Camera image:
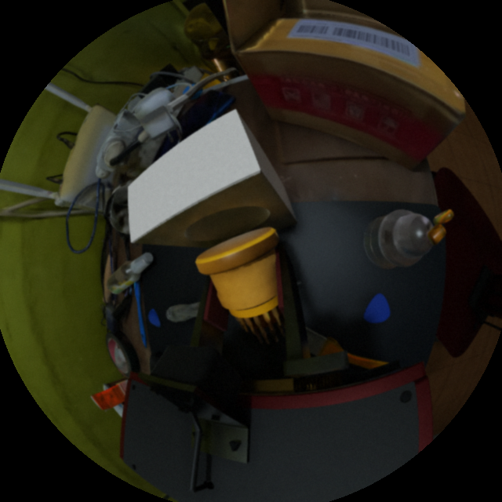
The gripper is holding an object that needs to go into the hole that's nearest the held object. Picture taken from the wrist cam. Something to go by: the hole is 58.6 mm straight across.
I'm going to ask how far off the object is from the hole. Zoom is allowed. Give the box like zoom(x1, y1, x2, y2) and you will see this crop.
zoom(130, 120, 420, 410)
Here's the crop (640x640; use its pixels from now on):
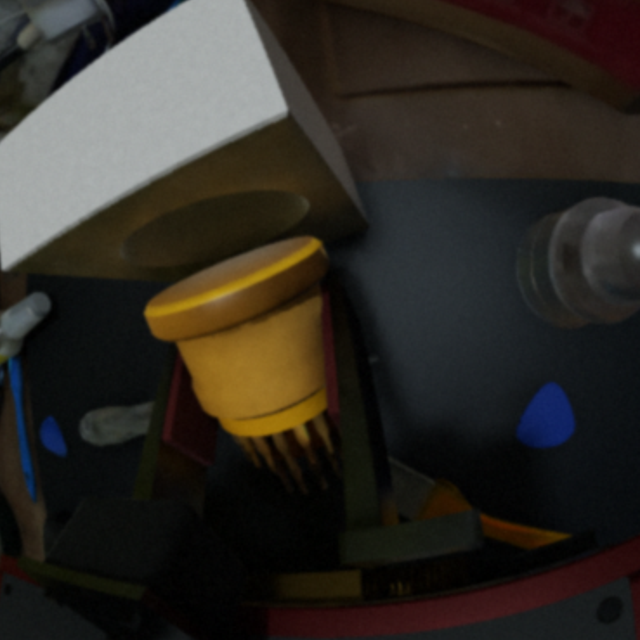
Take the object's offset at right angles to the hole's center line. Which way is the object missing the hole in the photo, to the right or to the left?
It's missing it to the right.
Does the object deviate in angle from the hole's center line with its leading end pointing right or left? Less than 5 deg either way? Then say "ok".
Left
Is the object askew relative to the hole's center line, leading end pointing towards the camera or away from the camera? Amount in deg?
Towards, 19 deg
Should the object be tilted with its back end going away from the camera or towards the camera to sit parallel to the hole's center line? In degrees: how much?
Towards, 19 deg
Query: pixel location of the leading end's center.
[229, 268]
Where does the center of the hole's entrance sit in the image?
[215, 234]
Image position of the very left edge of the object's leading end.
[144, 303]
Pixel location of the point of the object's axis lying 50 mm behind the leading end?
[287, 408]
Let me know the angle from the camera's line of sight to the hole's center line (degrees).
73 deg
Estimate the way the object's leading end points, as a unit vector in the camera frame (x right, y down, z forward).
[-0.36, -0.91, -0.20]
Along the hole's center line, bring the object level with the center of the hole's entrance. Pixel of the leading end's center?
[219, 232]
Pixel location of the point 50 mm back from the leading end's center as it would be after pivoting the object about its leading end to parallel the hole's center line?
[275, 432]
